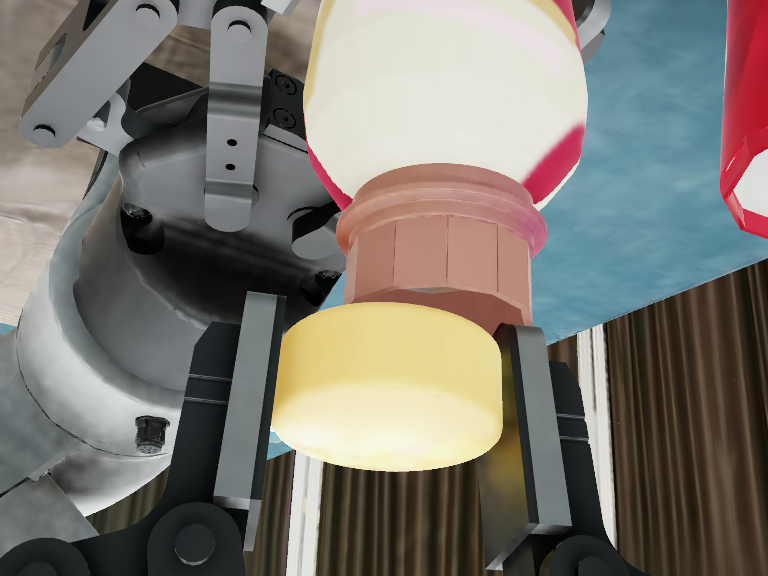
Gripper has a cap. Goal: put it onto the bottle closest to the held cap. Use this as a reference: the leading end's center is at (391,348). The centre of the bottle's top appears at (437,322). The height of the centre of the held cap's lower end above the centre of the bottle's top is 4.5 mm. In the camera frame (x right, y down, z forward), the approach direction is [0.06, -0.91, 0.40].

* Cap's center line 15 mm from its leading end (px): (388,429)
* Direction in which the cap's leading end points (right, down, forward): [0.04, -0.86, 0.51]
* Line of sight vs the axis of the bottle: 69°
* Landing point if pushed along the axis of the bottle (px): (393,324)
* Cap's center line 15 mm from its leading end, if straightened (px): (386,432)
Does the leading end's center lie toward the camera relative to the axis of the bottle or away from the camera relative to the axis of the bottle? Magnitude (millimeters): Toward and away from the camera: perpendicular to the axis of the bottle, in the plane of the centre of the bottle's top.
Away, 2 mm
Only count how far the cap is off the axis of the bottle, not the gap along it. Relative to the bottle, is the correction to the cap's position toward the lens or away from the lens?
Toward the lens
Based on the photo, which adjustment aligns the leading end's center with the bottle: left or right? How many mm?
Right, 8 mm
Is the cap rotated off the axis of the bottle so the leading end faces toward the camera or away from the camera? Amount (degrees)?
Away, 7°
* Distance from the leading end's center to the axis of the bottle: 8 mm
